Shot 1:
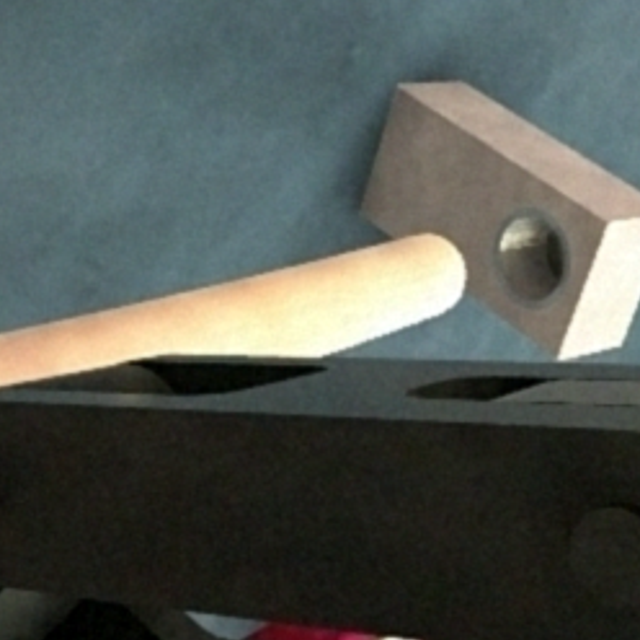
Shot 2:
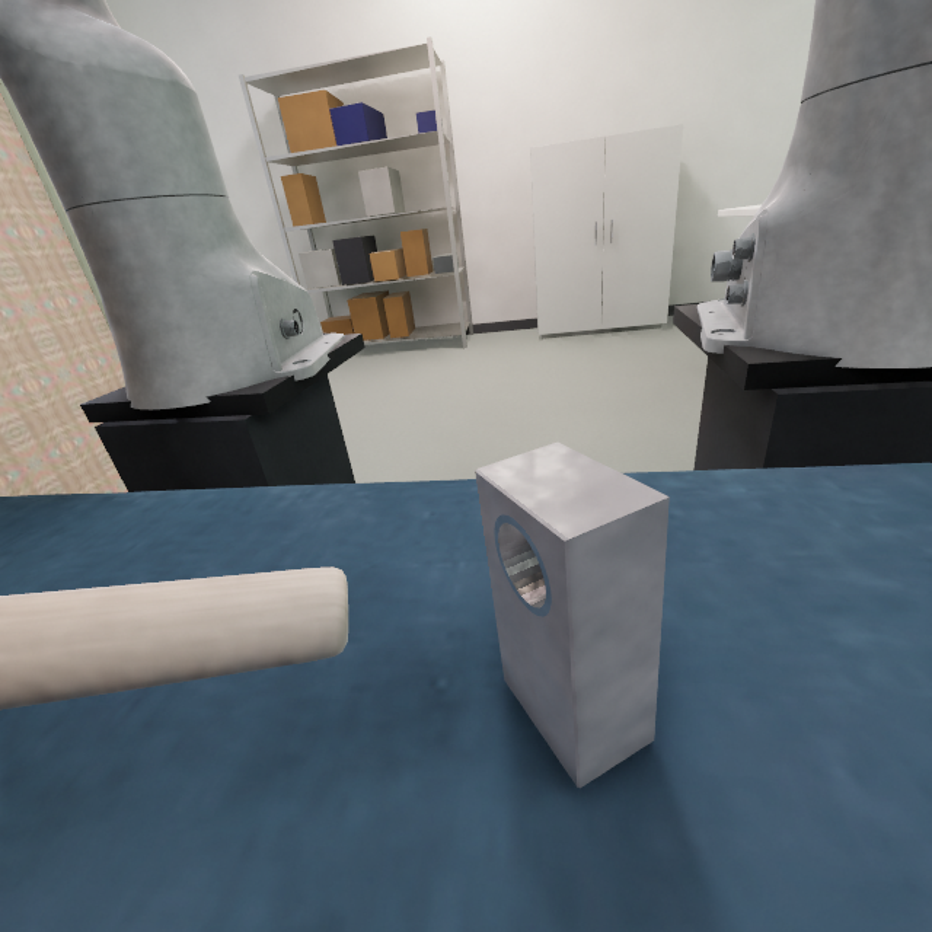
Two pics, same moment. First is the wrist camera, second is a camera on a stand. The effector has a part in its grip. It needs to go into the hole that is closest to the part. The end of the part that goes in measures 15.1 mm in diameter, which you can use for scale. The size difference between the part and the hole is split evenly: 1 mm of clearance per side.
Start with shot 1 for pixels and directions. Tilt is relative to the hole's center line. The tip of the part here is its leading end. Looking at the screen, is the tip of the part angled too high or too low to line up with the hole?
Too high
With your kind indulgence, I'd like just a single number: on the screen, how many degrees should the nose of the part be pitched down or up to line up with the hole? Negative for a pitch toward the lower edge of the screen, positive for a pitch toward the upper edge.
-2.5°
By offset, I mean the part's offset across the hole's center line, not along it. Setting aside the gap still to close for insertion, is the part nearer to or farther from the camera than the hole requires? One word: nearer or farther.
nearer
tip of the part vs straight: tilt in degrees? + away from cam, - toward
+16.5°
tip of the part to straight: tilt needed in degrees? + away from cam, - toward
-16.5°
